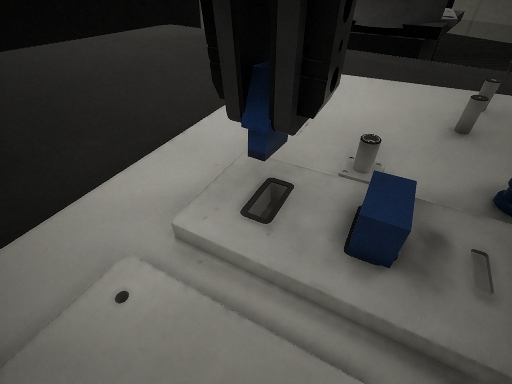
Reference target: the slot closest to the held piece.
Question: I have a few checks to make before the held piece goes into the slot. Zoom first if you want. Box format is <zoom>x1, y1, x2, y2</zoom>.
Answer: <zoom>180, 100, 350, 270</zoom>
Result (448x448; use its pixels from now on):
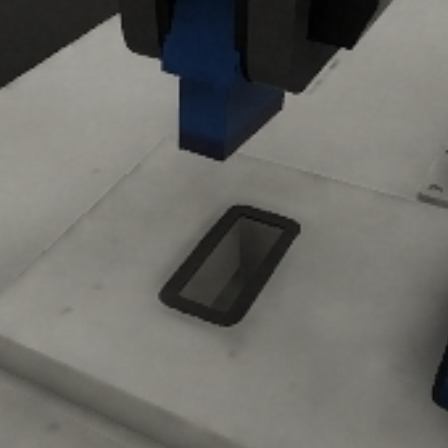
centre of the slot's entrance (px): (233, 259)
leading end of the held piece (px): (233, 127)
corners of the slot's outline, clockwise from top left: (240, 213), (286, 227), (226, 314), (174, 294)
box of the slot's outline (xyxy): [174, 213, 286, 314]
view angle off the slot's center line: 48°
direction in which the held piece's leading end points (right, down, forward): [-0.04, 0.80, 0.60]
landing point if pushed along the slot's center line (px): (232, 222)
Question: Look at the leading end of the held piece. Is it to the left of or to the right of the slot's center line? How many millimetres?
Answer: 0 mm
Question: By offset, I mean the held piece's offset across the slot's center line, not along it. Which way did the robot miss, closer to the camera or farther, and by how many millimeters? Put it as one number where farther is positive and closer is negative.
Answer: +8 mm
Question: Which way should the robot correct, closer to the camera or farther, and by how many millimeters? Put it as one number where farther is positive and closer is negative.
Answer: -8 mm
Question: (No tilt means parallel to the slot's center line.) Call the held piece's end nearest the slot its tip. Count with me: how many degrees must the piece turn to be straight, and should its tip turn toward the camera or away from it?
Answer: 4 degrees, away from the camera.
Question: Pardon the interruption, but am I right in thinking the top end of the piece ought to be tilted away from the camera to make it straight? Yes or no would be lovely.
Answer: No
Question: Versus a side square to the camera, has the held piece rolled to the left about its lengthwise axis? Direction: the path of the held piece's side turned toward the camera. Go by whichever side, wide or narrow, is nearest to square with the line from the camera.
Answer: yes
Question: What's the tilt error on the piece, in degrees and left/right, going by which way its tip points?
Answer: 3° left
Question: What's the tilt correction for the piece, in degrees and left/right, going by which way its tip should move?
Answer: 3° right
